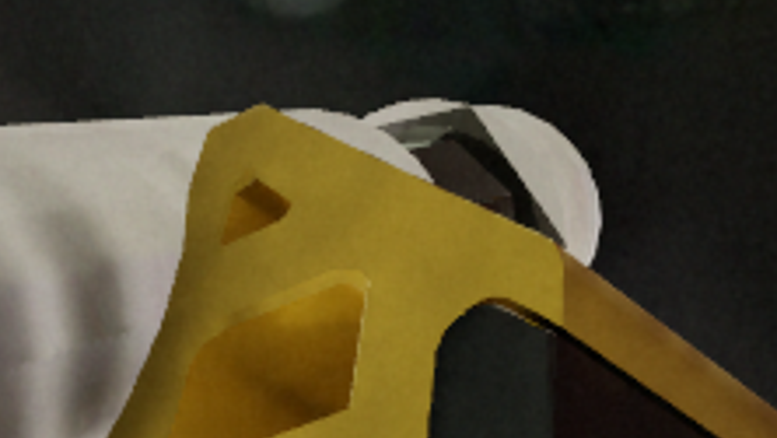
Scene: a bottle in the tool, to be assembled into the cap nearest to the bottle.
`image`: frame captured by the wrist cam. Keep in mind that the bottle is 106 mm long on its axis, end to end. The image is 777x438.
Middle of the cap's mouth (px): (431,233)
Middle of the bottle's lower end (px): (426,235)
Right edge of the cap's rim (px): (539,236)
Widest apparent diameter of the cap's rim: 216 px
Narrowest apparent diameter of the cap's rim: 207 px
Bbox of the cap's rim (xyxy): [328, 126, 538, 341]
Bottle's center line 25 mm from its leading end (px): (301,273)
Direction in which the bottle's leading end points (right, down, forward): [0.50, -0.03, 0.86]
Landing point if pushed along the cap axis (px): (431,234)
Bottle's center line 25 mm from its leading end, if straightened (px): (346,256)
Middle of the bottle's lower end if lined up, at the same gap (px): (426,235)

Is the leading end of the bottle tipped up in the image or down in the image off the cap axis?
Up

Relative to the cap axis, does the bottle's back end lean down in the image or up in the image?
Down

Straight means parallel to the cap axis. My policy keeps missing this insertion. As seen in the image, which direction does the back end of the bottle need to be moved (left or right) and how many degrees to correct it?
Right, 8 degrees
